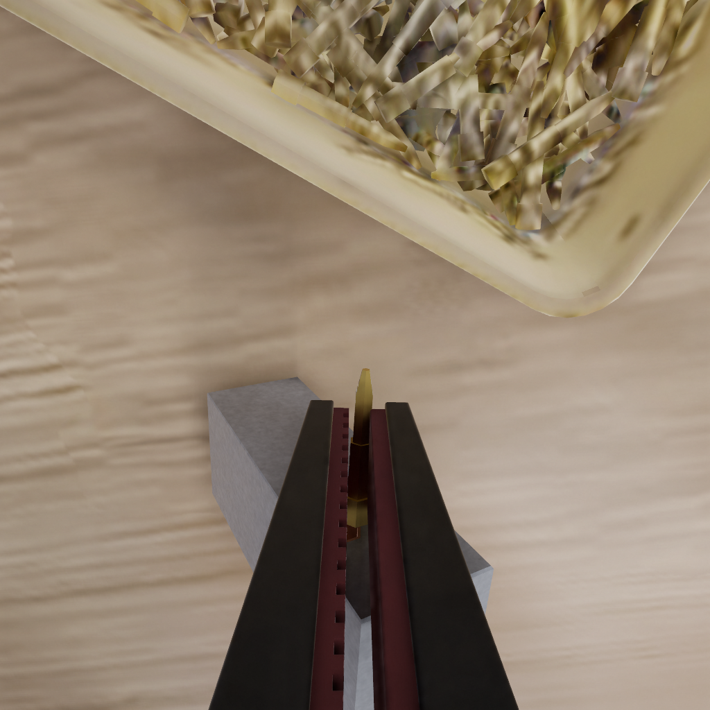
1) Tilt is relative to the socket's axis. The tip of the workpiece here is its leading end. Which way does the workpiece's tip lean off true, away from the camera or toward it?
Toward

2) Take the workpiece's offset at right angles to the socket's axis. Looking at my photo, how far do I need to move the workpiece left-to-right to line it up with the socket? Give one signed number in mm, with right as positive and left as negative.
-2.6 mm

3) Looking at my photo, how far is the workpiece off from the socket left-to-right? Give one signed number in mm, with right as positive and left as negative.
+2.6 mm
